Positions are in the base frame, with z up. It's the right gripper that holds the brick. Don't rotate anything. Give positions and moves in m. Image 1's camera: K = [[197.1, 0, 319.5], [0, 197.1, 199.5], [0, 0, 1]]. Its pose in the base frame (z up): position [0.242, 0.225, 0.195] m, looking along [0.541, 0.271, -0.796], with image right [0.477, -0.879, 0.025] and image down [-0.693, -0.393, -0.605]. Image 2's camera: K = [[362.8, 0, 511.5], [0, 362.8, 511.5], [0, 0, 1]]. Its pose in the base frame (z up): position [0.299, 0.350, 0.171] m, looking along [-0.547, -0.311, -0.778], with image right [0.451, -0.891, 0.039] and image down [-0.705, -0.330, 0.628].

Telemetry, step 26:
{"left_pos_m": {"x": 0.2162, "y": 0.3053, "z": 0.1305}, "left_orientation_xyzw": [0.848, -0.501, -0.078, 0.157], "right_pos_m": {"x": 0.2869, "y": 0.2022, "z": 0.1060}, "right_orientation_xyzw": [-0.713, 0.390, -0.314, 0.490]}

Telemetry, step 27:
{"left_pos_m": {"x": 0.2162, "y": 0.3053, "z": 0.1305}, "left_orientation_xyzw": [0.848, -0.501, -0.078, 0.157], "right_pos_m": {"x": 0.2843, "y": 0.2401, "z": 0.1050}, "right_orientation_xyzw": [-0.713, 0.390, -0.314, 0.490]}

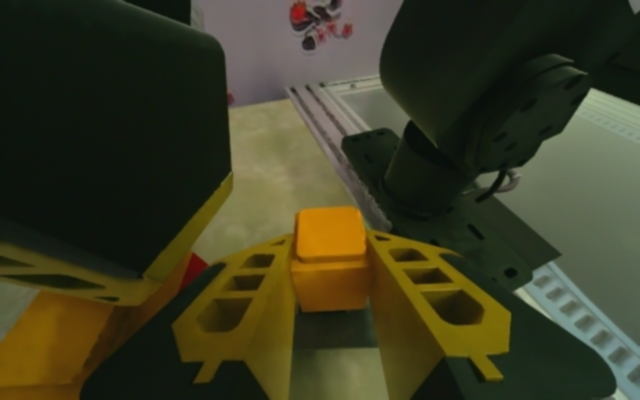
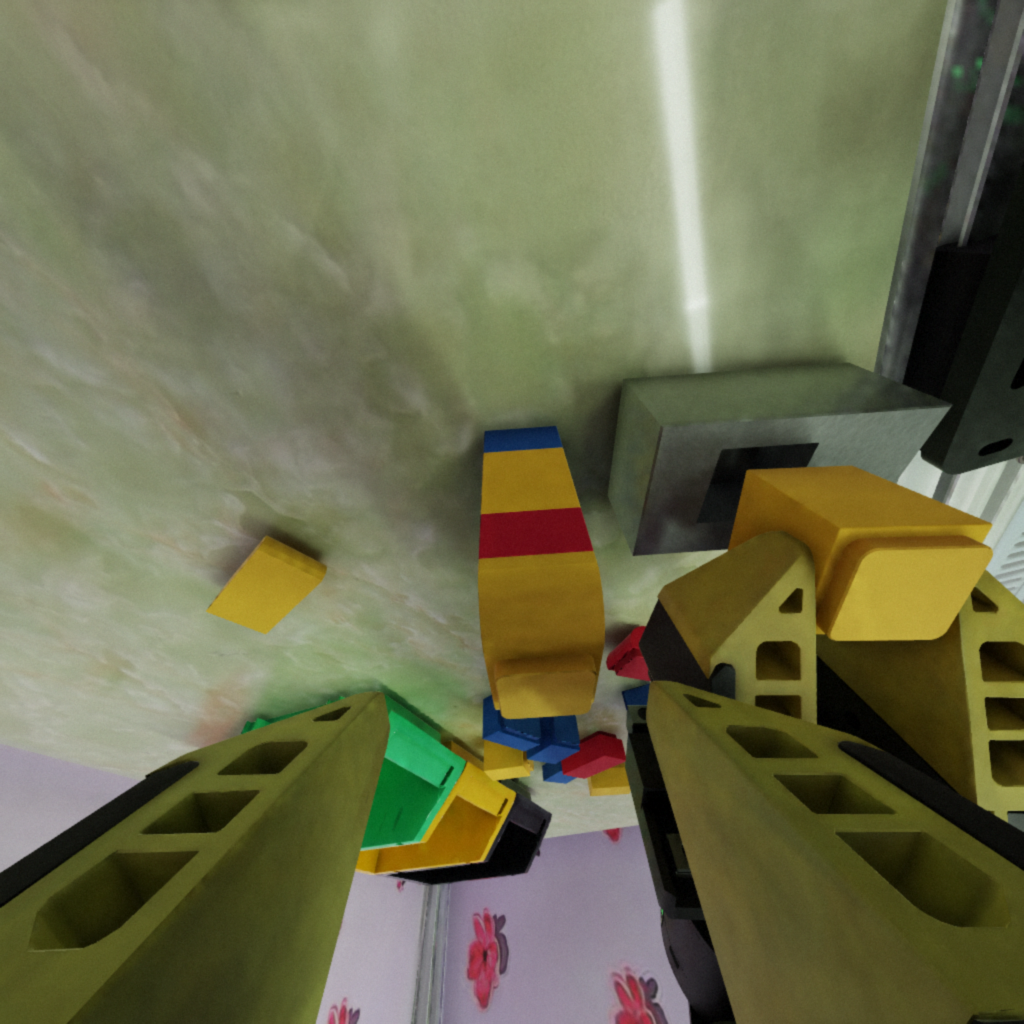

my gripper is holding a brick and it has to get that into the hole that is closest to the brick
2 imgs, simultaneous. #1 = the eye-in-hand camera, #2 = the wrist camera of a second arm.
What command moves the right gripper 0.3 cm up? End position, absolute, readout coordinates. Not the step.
{"x": 0.2843, "y": 0.2401, "z": 0.1080}
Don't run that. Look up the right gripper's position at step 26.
{"x": 0.2869, "y": 0.2022, "z": 0.1060}
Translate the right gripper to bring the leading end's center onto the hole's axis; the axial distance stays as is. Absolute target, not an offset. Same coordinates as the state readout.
{"x": 0.2838, "y": 0.2445, "z": 0.1050}
